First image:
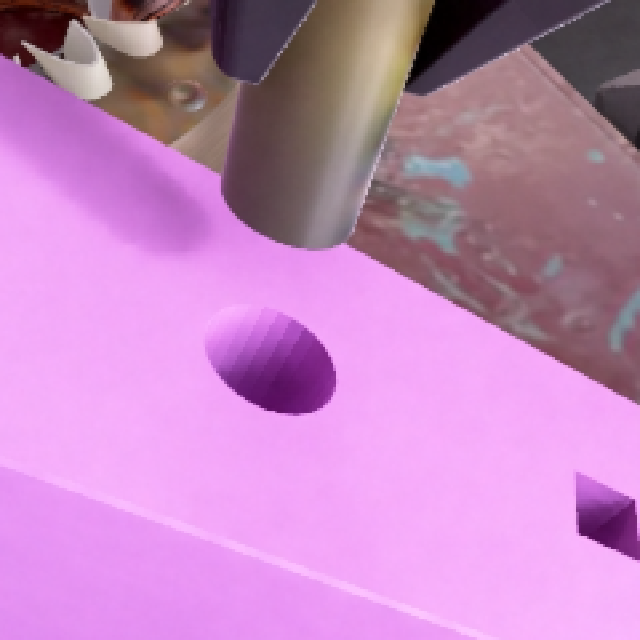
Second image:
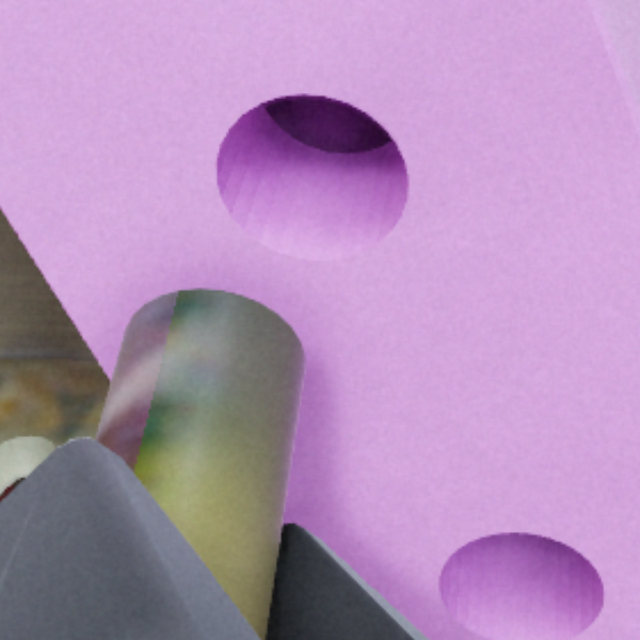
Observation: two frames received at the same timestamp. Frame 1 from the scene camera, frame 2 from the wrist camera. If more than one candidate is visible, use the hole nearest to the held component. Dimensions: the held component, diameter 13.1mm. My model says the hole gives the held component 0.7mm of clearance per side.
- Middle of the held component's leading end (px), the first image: [288, 206]
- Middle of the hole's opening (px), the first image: [273, 358]
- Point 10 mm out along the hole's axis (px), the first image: [311, 291]
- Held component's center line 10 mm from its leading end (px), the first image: [315, 109]
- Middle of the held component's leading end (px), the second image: [214, 352]
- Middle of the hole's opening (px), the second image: [311, 180]
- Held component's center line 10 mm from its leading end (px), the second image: [191, 463]
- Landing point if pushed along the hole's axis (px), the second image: [245, 257]
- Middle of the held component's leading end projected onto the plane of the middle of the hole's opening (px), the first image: [246, 291]

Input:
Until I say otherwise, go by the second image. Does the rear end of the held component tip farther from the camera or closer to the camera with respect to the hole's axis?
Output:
Farther

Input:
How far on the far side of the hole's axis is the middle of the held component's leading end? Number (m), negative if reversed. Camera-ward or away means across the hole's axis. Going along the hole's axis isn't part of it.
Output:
0.009

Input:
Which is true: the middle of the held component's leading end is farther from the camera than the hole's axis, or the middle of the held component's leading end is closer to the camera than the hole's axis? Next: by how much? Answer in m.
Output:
0.009 m farther

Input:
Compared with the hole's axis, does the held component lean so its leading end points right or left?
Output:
Left

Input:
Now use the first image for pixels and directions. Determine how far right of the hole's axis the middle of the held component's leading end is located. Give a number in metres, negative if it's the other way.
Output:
-0.006

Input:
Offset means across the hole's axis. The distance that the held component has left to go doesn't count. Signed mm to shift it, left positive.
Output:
-6 mm

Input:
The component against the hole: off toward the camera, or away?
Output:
away

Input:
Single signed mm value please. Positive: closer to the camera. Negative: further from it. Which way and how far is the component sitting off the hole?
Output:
-7

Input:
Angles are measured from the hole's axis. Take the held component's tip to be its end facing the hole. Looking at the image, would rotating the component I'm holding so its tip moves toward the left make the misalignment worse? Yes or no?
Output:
No
